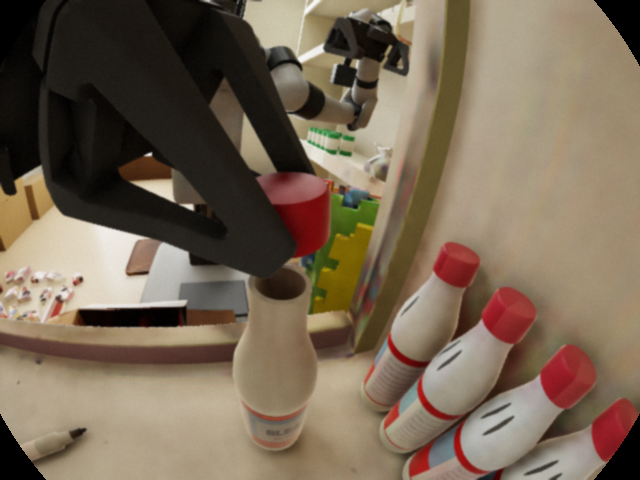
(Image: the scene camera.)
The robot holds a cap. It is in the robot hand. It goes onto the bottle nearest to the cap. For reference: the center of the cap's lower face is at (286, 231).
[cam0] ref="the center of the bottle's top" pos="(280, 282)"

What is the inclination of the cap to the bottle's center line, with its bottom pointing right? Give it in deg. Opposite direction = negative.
7
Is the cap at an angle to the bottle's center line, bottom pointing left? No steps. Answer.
No
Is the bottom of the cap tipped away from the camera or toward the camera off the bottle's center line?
Away
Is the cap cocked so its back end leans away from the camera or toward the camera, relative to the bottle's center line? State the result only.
Toward
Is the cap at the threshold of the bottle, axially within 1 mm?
No
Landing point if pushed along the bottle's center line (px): (281, 282)
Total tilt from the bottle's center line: 9°
